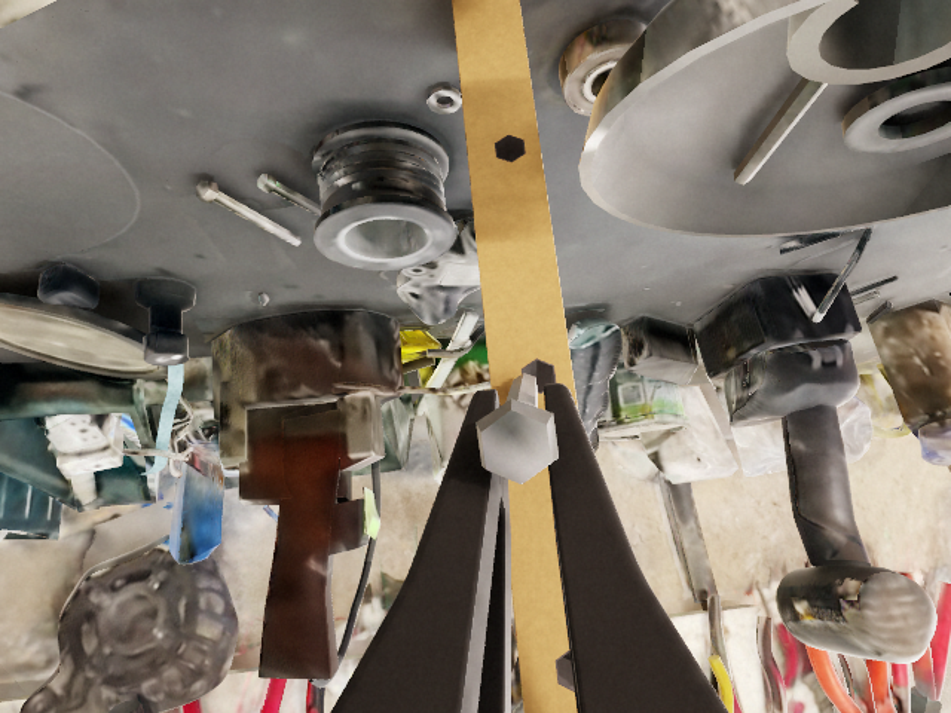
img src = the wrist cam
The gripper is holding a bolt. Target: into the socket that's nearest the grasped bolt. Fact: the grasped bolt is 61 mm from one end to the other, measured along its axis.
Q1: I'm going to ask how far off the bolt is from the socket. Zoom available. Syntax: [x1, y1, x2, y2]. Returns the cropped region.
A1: [450, 250, 630, 430]
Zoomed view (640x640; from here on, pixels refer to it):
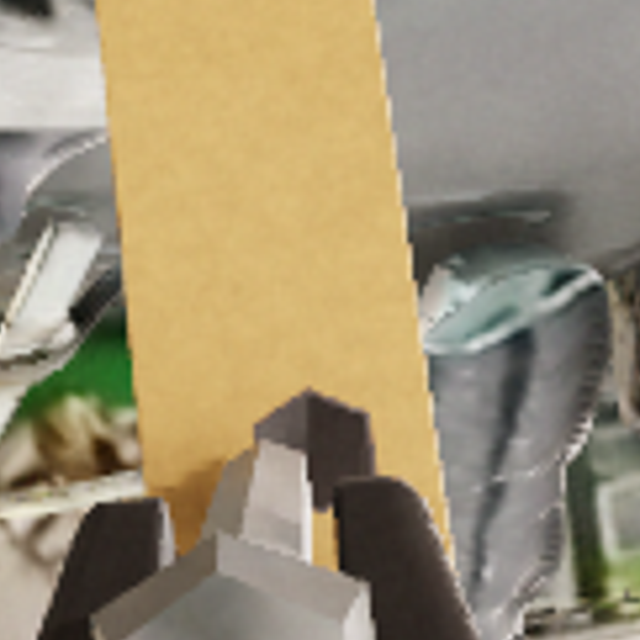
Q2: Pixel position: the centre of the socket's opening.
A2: (314, 450)
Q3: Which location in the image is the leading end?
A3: (267, 481)
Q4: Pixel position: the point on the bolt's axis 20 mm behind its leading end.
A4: (260, 526)
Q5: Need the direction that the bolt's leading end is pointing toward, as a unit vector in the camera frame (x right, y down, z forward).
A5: [0.10, -0.07, 0.99]
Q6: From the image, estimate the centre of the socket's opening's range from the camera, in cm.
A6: 13.0 cm
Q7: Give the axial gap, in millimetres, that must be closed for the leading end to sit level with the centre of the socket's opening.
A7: Hard to tell when looking along the axis: probably 0 to 6 mm. A look from the side would help.
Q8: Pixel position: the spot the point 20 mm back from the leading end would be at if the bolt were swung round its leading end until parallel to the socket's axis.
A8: (259, 386)
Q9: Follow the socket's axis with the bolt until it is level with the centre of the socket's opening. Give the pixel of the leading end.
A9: (267, 488)
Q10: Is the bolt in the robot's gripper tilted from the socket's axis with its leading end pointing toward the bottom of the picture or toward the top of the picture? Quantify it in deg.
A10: 20.1° up
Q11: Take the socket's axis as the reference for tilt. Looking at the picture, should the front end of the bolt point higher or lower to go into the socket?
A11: lower
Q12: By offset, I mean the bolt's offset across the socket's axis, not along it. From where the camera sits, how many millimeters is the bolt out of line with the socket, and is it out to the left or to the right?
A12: 2.8 mm, to the left
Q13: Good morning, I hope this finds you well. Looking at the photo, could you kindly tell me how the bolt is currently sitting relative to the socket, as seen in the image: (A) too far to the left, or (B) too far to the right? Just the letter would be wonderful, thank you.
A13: A
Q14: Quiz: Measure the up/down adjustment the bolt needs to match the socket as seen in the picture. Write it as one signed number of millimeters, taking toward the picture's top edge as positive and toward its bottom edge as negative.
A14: +2.2 mm
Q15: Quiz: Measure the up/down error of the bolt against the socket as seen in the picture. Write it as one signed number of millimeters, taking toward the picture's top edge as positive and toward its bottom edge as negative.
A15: -2.2 mm
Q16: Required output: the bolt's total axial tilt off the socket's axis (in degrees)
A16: 20.1
